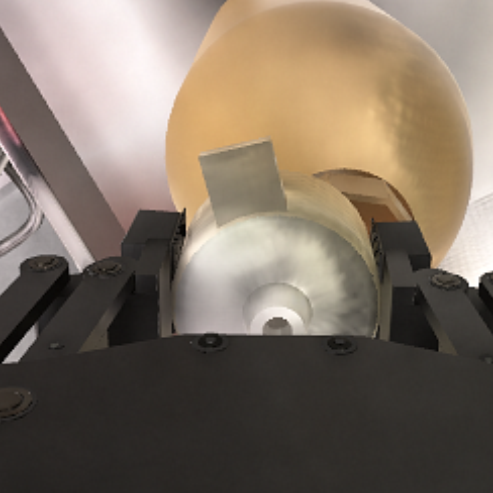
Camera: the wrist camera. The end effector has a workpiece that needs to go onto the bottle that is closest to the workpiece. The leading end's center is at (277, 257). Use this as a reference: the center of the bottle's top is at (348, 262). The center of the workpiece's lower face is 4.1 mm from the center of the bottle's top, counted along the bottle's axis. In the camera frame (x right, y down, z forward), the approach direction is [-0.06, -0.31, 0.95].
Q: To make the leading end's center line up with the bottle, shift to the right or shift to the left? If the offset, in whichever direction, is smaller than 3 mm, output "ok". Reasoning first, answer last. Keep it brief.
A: Leading end at (277, 257), bottle at (348, 262)
Gap along the axis ≈ 4.1 mm
Pushed straight on, it lands at (277, 249)
Its miss has a component of 69.2 px to the left
Scale that way ≈ 4.93 px/mm
Offset = 69.2 / 4.93 = 14.0 mm
Answer: right

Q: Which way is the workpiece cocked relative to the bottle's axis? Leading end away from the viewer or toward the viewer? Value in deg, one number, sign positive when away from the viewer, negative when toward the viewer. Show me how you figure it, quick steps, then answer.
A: If it were straight, the workpiece would be seen about 23° from end-on
It's seen about 24° from end-on
Its back end leans 24 - 23 = 1° away from the viewer, so its leading end points toward the viewer
Answer: -1

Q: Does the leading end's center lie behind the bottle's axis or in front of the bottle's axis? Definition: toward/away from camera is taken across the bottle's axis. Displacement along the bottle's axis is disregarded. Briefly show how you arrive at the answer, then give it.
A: Leading end at (277, 257), bottle at (348, 262)
Gap along the axis ≈ 4.1 mm
Pushed straight on, it lands at (277, 249)
Its miss has a component of 20.6 px toward the viewer
Scale that way ≈ 4.56 px/mm
Offset = 20.6 / 4.56 = 4.5 mm
Answer: in front

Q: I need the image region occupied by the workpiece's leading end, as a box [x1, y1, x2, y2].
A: [183, 168, 370, 340]

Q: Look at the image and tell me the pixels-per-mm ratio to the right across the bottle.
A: 4.9

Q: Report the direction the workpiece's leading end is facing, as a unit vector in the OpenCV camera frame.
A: [-0.06, -0.33, 0.94]
